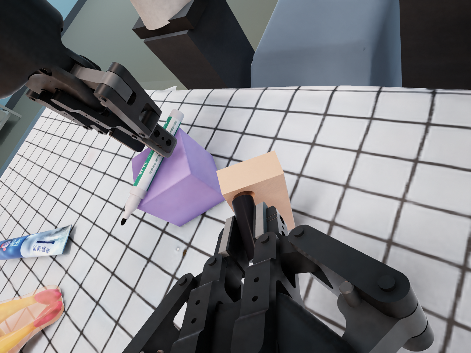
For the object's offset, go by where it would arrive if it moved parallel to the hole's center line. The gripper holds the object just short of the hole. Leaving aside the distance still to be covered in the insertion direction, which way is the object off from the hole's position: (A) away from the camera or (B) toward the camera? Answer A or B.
B
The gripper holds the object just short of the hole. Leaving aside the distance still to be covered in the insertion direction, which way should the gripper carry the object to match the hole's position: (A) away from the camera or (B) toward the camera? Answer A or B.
A
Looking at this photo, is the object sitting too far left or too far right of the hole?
It's sitting too far left.
